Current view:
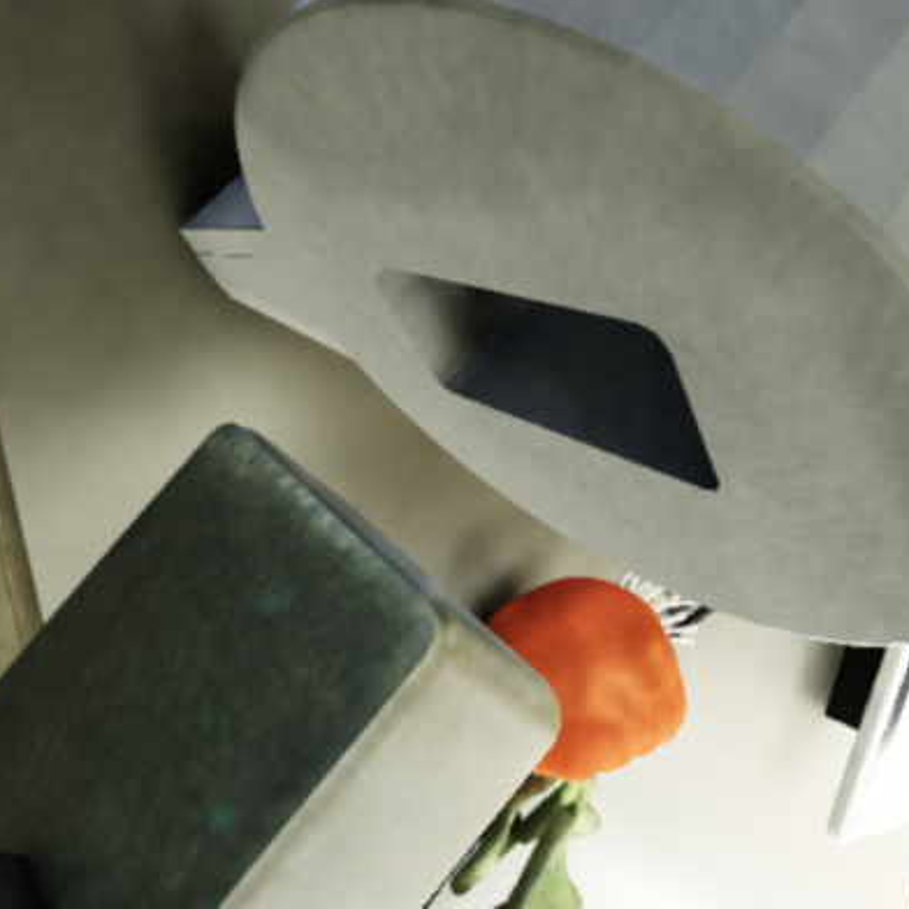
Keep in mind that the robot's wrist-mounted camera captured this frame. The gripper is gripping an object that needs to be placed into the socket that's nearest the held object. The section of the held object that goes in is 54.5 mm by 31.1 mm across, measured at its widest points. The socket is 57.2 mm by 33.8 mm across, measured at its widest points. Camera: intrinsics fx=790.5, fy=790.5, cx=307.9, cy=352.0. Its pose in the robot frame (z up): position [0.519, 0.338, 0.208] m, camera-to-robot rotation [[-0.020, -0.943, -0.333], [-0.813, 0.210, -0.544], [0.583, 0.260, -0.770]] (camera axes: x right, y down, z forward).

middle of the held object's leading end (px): (384, 535)
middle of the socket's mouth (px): (523, 366)
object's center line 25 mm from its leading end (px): (263, 690)
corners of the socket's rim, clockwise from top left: (362, 261), (664, 329), (724, 497), (440, 388)
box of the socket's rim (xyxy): [362, 261, 724, 497]
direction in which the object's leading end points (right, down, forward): [0.63, -0.77, 0.10]
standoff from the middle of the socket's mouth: 36 mm
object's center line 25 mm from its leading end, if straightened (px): (254, 690)
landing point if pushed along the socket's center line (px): (546, 343)

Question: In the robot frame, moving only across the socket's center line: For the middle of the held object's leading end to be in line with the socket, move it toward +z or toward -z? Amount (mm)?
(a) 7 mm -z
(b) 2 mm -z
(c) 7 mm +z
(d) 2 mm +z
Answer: a

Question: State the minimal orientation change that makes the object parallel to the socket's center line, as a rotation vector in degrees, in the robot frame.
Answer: [4, 3, -9]

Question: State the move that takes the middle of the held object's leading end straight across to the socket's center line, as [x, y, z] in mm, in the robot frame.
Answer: [-6.7, -4.5, -7.4]

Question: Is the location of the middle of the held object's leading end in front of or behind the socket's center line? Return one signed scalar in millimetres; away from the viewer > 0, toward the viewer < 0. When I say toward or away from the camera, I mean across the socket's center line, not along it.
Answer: -11

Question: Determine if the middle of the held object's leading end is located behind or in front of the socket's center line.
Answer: in front

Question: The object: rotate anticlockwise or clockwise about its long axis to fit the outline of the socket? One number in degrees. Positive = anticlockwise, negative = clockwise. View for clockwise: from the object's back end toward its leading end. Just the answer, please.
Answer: 1

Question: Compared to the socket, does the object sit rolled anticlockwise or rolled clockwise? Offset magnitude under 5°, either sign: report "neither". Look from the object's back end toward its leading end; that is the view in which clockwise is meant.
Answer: neither

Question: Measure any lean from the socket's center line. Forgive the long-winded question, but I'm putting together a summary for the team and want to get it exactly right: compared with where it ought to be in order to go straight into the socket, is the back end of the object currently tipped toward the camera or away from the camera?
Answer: Away

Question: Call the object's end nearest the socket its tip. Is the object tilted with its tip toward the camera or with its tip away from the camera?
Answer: It's tilted 10° with its tip toward the camera.
